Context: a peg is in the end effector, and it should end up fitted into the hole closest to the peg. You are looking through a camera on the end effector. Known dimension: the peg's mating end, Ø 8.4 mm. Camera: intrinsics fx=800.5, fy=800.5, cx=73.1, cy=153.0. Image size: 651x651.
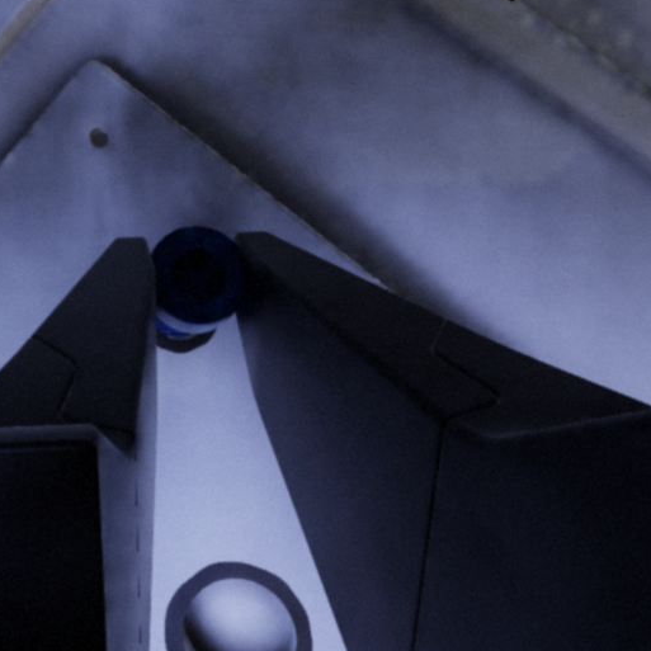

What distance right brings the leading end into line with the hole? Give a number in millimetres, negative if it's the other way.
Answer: 0
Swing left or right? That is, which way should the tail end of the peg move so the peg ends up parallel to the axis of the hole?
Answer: left
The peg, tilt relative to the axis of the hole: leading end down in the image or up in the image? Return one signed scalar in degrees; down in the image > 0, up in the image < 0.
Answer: +11
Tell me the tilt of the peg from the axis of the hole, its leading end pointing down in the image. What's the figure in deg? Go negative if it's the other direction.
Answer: +11
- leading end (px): (177, 312)
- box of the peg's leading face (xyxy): [151, 286, 203, 338]
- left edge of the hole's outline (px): (152, 312)
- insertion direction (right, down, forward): [0.15, 0.15, 0.98]
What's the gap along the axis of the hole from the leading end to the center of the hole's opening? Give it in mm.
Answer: Unclear from nearly end-on: about 0 to 5 mm. A look from the side would settle it.
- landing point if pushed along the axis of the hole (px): (177, 311)
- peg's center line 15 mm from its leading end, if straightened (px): (174, 317)
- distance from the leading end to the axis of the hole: 0 mm
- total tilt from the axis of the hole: 13°
